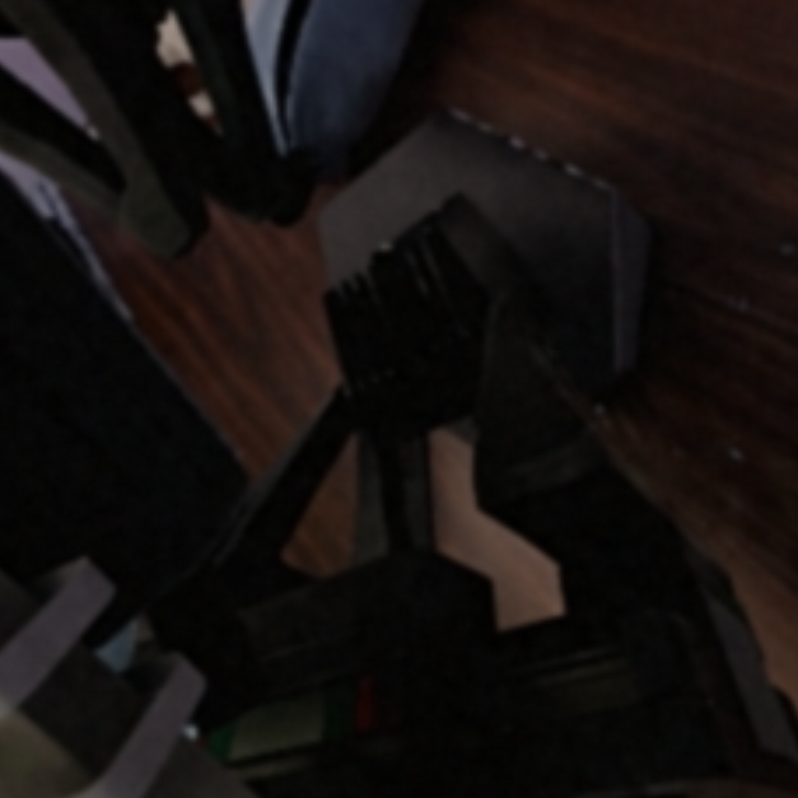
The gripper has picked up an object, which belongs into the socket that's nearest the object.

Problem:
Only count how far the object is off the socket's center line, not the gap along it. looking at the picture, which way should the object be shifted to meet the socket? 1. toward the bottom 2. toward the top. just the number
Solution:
2

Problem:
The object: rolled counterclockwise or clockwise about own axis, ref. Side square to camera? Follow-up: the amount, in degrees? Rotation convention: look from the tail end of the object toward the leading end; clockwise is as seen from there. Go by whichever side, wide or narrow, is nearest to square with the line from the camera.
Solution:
Clockwise, 24.8°

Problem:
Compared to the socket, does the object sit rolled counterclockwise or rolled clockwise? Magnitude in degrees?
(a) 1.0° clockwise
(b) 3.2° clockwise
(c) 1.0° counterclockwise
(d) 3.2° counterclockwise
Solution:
b

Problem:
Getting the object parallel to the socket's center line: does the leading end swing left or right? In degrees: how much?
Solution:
Right, 7.1°

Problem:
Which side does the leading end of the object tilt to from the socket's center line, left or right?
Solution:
Left

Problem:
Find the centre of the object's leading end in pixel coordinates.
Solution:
x=428, y=334

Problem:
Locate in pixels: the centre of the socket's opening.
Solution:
x=457, y=291

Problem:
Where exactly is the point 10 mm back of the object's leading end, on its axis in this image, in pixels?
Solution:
x=419, y=348

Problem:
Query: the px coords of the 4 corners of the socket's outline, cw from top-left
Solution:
x=361, y=263, x=472, y=182, x=563, y=323, x=443, y=387

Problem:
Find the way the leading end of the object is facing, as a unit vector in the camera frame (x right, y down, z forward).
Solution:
[0.21, -0.31, 0.93]

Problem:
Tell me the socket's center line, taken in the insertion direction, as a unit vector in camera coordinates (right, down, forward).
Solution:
[0.33, -0.27, 0.90]

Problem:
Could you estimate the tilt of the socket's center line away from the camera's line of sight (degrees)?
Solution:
24.7°

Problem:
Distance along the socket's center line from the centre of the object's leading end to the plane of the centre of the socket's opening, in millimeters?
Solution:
Unclear from this far: roughly 31 to 51 mm. A closer look would help.

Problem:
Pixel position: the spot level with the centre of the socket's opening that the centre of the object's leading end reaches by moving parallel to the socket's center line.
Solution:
x=467, y=299

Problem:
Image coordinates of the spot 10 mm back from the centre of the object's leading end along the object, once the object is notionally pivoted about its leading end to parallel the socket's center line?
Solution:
x=415, y=346
